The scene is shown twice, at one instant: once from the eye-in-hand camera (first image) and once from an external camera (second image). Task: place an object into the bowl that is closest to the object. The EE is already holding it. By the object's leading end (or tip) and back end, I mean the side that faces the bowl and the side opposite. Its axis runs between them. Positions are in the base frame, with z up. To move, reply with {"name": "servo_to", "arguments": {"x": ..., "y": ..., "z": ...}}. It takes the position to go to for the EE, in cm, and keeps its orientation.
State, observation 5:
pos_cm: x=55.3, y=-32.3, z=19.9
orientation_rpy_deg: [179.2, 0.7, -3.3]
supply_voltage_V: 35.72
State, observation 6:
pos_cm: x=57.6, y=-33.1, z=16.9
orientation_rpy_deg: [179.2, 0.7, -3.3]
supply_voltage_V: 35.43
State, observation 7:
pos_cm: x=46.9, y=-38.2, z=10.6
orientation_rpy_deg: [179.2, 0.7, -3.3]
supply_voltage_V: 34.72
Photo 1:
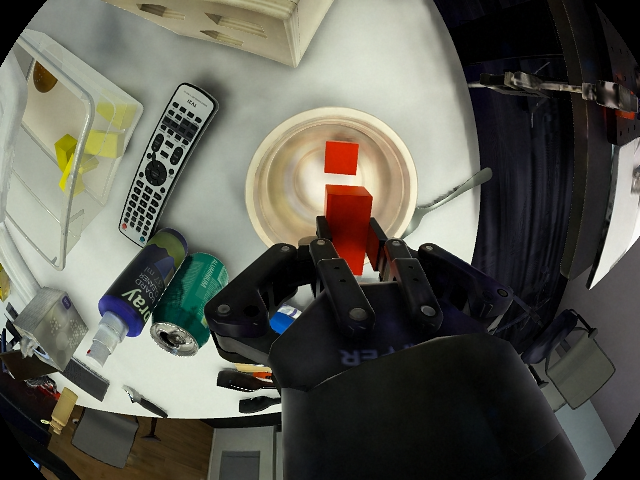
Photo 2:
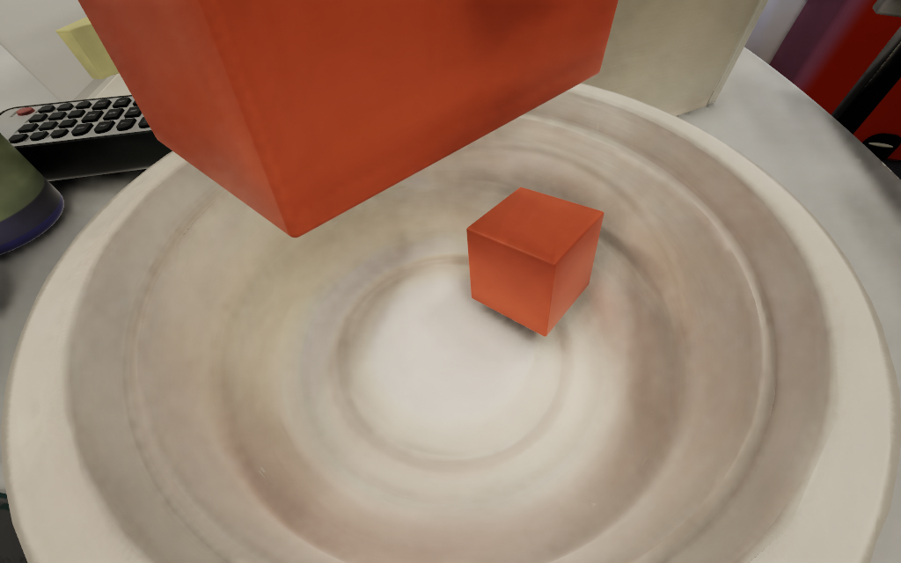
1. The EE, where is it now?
x=46.9, y=-38.2, z=10.6
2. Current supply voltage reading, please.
34.72 V
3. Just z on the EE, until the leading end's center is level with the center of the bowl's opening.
{"name": "servo_to", "arguments": {"x": 46.9, "y": -38.2, "z": 7.8}}
